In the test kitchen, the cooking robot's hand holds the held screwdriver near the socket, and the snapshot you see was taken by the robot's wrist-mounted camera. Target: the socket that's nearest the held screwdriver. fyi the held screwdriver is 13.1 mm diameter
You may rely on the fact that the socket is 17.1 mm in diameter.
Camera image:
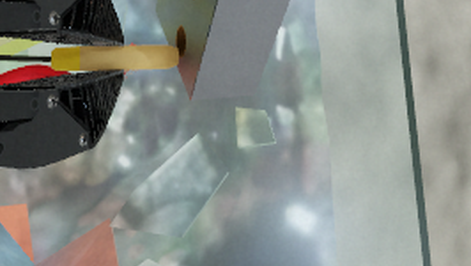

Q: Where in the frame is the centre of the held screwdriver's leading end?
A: x=176, y=56
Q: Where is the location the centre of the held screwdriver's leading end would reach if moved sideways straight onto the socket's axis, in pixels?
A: x=174, y=41
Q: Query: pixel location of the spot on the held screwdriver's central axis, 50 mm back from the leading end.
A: x=78, y=58
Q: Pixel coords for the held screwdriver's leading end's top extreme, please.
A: x=176, y=46
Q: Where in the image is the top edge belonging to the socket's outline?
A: x=180, y=26
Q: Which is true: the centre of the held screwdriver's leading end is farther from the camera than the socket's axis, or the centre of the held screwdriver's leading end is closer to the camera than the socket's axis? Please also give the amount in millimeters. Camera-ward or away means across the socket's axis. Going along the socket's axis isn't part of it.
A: Can't tell exactly from this view: somewhere between 13.0 mm closer and 1.0 mm farther. I'd look again from closer, or from another side.
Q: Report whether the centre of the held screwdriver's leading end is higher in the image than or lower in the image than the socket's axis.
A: lower
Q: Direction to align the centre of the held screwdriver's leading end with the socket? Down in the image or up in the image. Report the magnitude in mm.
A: up, 8.4 mm
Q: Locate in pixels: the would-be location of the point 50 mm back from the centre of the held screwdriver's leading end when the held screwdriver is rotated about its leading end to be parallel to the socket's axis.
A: x=78, y=59
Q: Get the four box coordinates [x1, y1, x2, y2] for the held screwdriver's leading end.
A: [173, 46, 179, 66]
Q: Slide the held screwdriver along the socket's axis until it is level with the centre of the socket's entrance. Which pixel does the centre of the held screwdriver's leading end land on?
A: x=182, y=56
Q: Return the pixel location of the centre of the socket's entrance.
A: x=180, y=41
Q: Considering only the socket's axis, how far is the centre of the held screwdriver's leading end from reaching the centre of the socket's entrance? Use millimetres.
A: 3.6 mm
